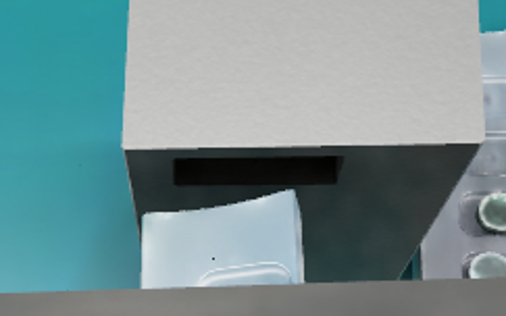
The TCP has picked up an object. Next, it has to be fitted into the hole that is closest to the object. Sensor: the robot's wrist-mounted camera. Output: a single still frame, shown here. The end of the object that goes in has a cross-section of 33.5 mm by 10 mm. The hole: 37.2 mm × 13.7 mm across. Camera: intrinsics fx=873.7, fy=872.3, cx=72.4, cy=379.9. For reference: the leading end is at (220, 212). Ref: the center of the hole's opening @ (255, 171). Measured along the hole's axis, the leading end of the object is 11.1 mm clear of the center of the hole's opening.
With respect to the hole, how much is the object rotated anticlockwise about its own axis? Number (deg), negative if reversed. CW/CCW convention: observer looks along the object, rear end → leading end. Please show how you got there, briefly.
Across its leading end, its midline runs from (147, 224) to (297, 200)
Matched to the hole, that would run from (145, 215) to (297, 209)
So it's rolled about 13° anticlockwise
Final answer: 13
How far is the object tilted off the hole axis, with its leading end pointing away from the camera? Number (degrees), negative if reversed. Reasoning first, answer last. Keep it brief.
If it were straight, the object would be seen about 66° from end-on
It's seen about 58° from end-on
Its rear end leans 66 - 58 = 8° nearer to the camera, so its leading end points further from the camera
Final answer: 8
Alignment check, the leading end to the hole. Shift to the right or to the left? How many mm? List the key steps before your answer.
Leading end at (220, 212), hole at (255, 171)
Gap along the axis ≈ 11.1 mm
Pushed straight in, it lands at (221, 167)
Its miss has a component of 34.1 px to the left
Scale that way ≈ 4.51 px/mm
Offset = 34.1 / 4.51 = 7.6 mm
Final answer: 7.6 mm right
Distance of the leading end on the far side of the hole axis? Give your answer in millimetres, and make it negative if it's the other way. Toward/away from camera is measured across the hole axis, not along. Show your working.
Leading end at (220, 212), hole at (255, 171)
Gap along the axis ≈ 11.1 mm
Pushed straight in, it lands at (221, 167)
Its miss has a component of 5.5 px nearer to the camera
Scale that way ≈ 2.06 px/mm
Offset = 5.5 / 2.06 = 2.7 mm
Final answer: -2.7
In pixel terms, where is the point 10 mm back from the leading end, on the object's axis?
(221, 252)
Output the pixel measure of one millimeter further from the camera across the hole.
2.0
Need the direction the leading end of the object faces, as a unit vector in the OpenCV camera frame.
[0.04, -0.93, 0.36]
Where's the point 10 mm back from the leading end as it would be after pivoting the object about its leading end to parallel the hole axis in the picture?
(219, 254)
